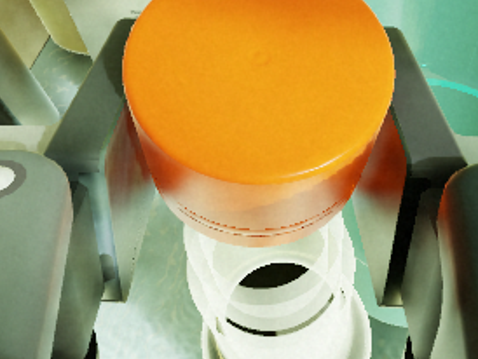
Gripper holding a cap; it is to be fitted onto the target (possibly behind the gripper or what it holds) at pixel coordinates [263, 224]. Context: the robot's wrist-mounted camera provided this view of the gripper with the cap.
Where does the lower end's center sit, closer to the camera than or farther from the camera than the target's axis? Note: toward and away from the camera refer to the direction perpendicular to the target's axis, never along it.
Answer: Farther

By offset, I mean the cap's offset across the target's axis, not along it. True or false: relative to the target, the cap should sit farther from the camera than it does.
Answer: False

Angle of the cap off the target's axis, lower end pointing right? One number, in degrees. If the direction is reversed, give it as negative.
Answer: -5

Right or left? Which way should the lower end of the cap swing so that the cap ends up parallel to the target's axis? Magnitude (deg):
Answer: 5° right

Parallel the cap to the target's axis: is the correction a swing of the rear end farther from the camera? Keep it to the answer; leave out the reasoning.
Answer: Yes
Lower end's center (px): (256, 143)
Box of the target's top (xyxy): [183, 155, 343, 305]
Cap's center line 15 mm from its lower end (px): (258, 90)
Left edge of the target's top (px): (183, 240)
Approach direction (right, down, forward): [0.08, 0.54, 0.84]
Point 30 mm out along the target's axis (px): (242, 125)

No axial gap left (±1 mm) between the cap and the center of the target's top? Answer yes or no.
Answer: No
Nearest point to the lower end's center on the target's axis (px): (254, 184)
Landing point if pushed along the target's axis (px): (263, 187)
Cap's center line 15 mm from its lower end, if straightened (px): (245, 82)
